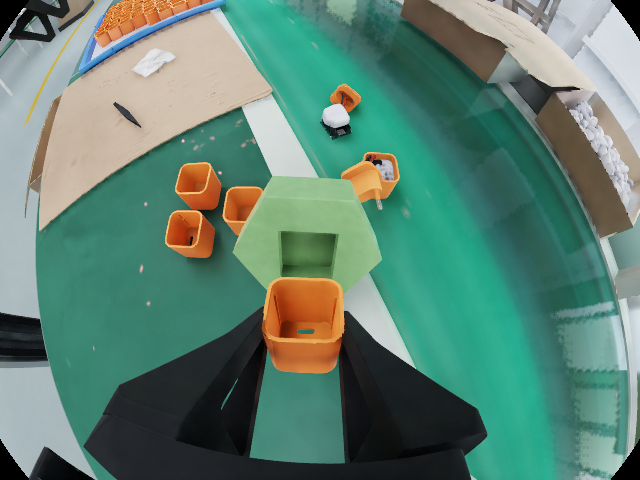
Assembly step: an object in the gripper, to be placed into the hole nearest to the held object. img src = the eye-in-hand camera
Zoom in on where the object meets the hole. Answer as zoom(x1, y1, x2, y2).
zoom(180, 190, 420, 430)
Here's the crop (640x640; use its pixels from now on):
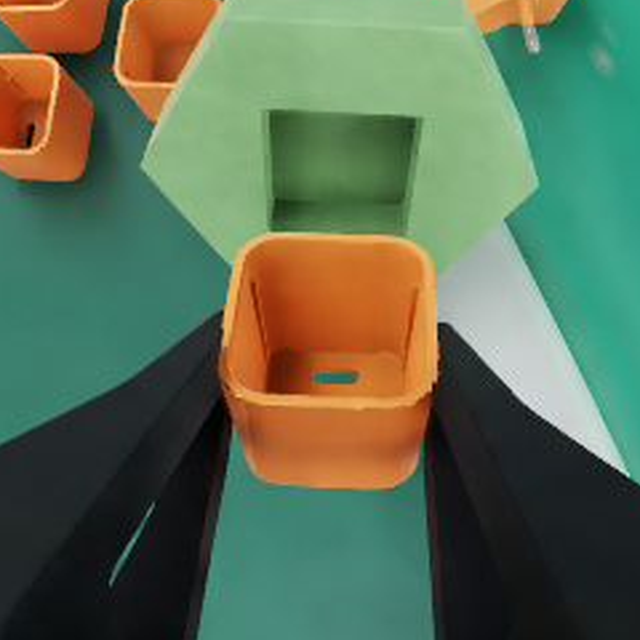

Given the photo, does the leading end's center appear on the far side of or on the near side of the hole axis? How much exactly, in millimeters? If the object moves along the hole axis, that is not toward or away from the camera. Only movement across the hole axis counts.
Near side, 1.8 mm

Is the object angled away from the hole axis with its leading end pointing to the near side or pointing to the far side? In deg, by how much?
Near side, 2°

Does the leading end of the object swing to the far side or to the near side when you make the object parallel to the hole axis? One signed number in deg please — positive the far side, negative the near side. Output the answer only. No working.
+2

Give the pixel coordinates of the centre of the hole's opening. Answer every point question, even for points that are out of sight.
(339, 179)

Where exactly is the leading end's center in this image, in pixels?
(336, 295)

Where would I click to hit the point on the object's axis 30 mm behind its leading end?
(327, 443)

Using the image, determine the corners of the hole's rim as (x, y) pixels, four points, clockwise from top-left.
(260, 108), (423, 116), (406, 239), (267, 232)

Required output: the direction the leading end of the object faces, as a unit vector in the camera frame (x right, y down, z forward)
[0.01, -0.64, 0.77]

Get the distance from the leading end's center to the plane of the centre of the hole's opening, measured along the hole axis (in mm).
33.8 mm

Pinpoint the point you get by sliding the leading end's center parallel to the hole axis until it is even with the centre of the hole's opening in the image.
(342, 173)

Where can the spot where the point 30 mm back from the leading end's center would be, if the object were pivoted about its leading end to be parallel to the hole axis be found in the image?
(330, 441)
